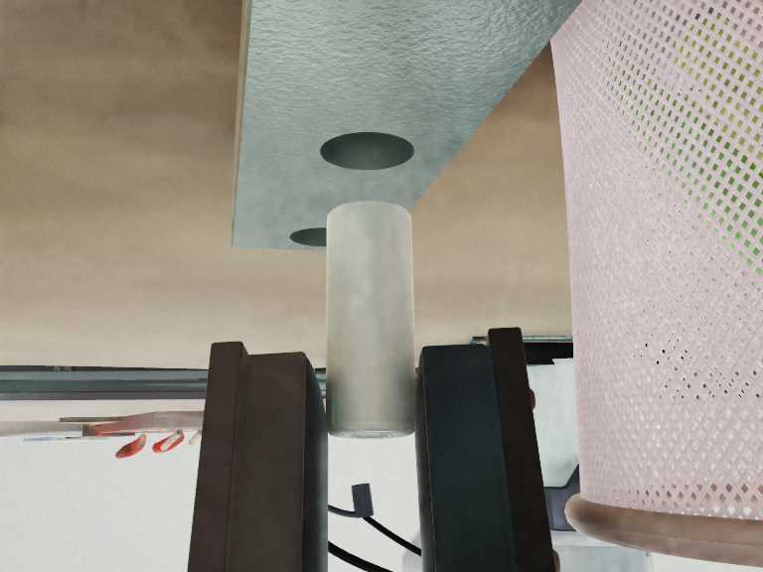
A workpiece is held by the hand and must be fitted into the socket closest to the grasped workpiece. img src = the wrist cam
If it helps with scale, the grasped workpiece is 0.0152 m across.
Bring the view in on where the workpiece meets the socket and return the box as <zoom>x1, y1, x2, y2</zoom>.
<zoom>150, 50, 600, 500</zoom>
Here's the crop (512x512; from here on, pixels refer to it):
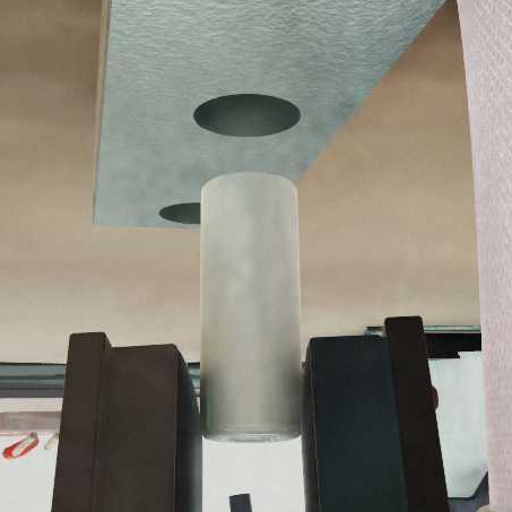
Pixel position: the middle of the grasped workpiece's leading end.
(249,190)
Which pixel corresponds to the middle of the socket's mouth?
(247,116)
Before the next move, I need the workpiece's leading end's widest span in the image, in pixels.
95
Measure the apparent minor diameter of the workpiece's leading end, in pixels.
38
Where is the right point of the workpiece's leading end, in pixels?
(297,190)
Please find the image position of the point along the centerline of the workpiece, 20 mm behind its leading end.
(250,312)
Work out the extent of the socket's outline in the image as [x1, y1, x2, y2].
[193, 93, 300, 137]
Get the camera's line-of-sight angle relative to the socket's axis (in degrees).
67
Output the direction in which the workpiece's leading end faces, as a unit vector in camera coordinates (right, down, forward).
[-0.02, -0.95, 0.30]
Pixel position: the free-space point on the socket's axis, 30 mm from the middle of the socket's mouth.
(249,295)
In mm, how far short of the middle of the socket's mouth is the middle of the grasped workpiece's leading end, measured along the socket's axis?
13.3 mm
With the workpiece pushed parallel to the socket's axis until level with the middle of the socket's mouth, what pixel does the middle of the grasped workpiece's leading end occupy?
(248,112)
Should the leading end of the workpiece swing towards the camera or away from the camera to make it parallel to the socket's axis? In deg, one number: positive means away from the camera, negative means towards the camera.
-5
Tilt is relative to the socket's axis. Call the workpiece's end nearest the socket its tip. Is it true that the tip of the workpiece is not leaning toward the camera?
Yes
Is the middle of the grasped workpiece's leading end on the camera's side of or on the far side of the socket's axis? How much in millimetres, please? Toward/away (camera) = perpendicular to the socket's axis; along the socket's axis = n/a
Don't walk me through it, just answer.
1.8 mm to the camera's side
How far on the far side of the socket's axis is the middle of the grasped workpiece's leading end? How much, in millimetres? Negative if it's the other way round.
-1.8
